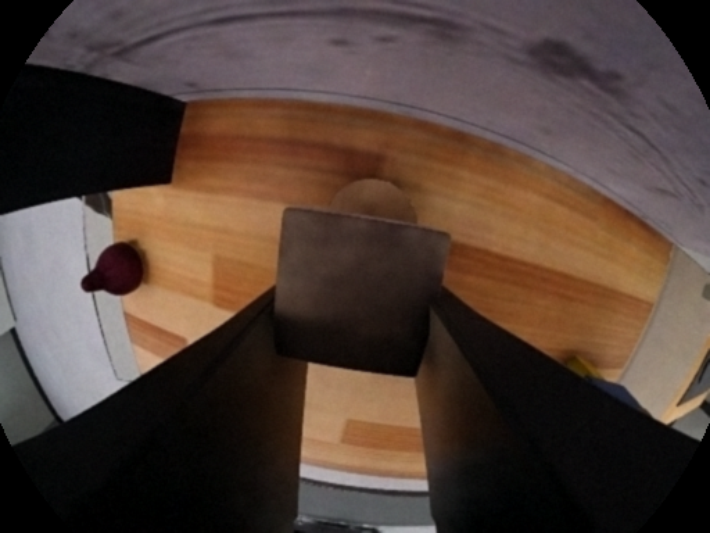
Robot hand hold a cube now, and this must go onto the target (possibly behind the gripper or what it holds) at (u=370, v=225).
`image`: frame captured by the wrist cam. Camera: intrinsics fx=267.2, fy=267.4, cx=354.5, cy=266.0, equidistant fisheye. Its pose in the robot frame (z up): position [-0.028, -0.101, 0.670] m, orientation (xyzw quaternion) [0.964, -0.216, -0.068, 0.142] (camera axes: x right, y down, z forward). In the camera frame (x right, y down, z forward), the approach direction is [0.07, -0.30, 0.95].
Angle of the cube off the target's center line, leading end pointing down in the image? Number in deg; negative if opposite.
+5
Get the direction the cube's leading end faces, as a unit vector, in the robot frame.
[-0.05, -0.06, -1.00]
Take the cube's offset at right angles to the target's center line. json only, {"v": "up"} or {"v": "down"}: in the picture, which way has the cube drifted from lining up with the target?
{"v": "down"}
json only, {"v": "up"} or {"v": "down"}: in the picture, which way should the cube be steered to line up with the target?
{"v": "up"}
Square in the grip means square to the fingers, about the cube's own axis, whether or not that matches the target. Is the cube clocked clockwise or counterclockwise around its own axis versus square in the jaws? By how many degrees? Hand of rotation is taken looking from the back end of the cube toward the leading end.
Clockwise, 13°
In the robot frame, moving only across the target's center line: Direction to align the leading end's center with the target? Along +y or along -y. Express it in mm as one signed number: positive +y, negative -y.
+6
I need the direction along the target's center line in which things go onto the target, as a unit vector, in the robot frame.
[0.00, 0.00, -1.00]
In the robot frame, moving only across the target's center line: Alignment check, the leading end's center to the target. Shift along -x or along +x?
+x
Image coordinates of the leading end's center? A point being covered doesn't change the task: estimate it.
(357, 281)
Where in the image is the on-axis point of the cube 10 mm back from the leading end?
(355, 296)
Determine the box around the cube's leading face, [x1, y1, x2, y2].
[289, 205, 434, 346]
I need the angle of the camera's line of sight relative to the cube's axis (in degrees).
16°
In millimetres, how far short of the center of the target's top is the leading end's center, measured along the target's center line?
Unclear when looking along the axis: about 24 to 35 mm. A look from the side would settle it.
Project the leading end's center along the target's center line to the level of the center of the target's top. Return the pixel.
(362, 250)
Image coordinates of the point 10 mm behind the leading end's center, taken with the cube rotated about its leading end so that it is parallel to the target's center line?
(354, 300)
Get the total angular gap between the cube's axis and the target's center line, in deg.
5°
